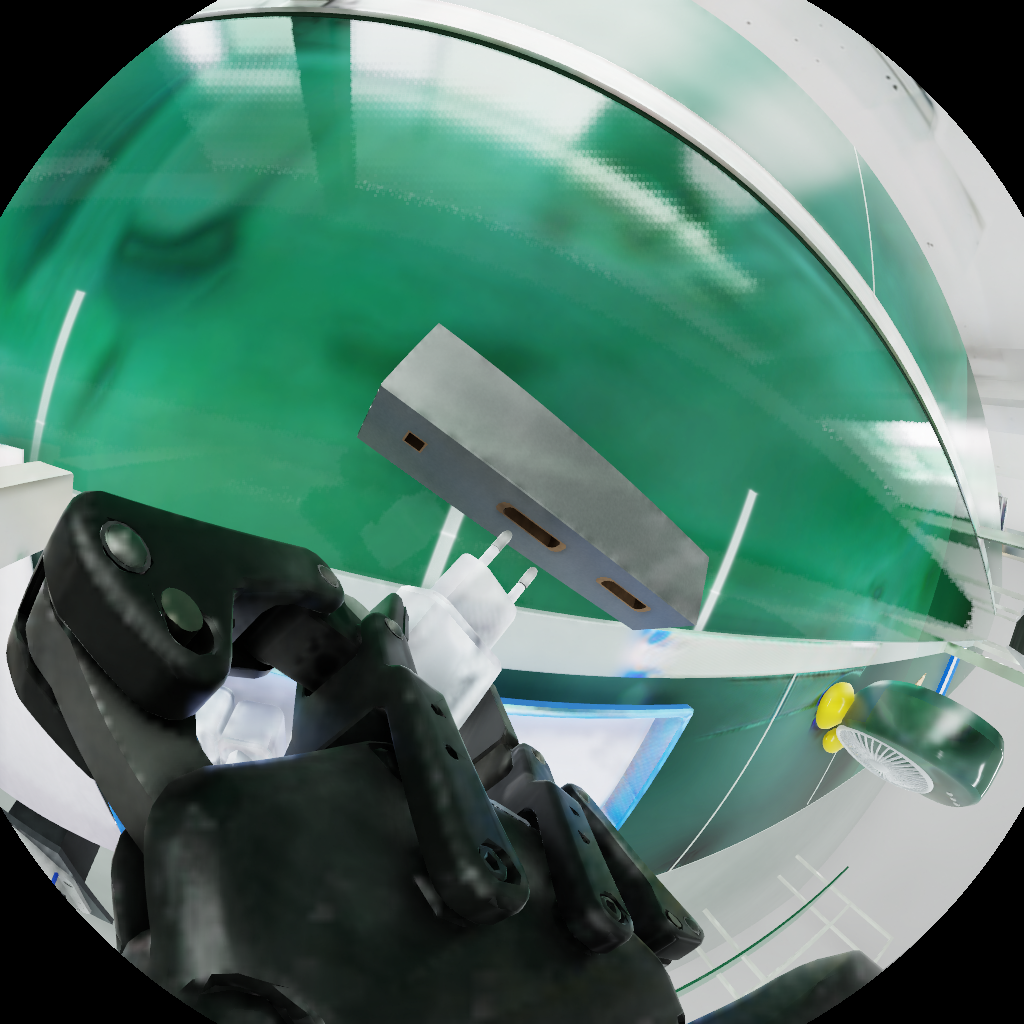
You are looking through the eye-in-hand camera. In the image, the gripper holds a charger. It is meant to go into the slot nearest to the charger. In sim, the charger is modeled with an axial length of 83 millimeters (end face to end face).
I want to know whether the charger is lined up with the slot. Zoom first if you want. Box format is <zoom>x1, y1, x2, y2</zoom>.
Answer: <zoom>350, 450, 660, 760</zoom>
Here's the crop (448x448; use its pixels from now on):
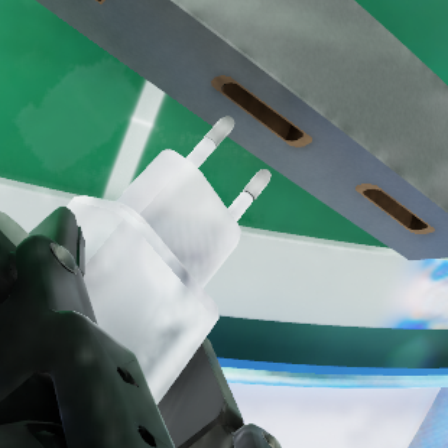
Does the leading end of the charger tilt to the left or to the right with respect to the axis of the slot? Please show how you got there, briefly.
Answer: Leading end at [249, 145]
50 mm back along its center line: [124, 293]
If it were straight, that would be at [168, 323]
The difference has a component of 52.2 px to the left
At about 4.41 px/mm, that's 52.2 / 4.41 = 11.8 mm
Its back end leans asin(11.8 / 50) = 14° that way, so its leading end points to the right
=> Right
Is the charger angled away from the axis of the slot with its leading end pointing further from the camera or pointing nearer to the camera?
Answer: Further
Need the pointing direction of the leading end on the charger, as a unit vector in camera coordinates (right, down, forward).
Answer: [0.57, -0.62, 0.53]
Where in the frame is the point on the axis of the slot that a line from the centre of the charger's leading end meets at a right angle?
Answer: [248, 144]
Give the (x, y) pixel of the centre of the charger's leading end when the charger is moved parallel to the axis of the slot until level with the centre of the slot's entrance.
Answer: [264, 113]
